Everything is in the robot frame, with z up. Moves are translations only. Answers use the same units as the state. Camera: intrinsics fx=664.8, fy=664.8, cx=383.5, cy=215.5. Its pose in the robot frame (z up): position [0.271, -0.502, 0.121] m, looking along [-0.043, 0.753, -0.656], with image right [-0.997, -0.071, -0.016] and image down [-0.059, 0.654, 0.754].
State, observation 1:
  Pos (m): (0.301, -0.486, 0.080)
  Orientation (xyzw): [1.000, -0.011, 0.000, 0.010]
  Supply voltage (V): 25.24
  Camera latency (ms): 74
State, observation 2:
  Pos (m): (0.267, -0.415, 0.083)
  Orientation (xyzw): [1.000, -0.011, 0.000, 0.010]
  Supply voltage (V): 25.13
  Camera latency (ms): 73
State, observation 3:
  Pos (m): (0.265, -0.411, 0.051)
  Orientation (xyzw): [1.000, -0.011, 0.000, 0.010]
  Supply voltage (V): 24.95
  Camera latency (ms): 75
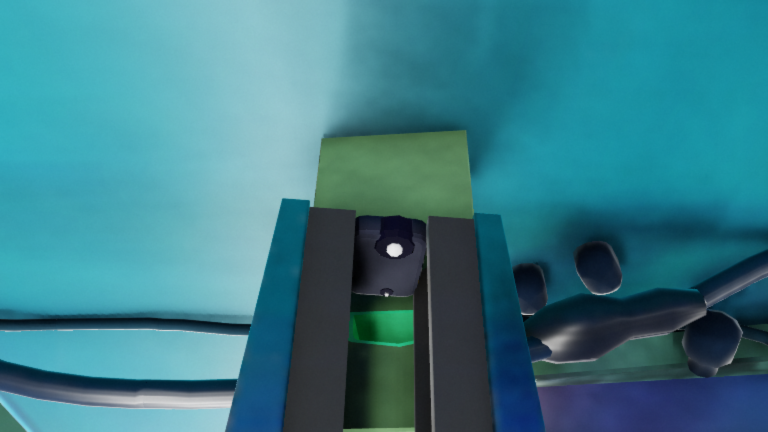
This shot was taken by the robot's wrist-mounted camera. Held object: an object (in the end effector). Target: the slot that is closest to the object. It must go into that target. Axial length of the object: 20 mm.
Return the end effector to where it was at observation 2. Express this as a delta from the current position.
(0.002, -0.004, 0.032)

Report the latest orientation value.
[1.000, -0.011, 0.000, 0.010]

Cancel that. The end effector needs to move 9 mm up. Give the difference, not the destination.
(0.000, 0.000, 0.009)

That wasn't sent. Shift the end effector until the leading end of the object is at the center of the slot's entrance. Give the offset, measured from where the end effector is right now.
(-0.003, 0.005, 0.005)
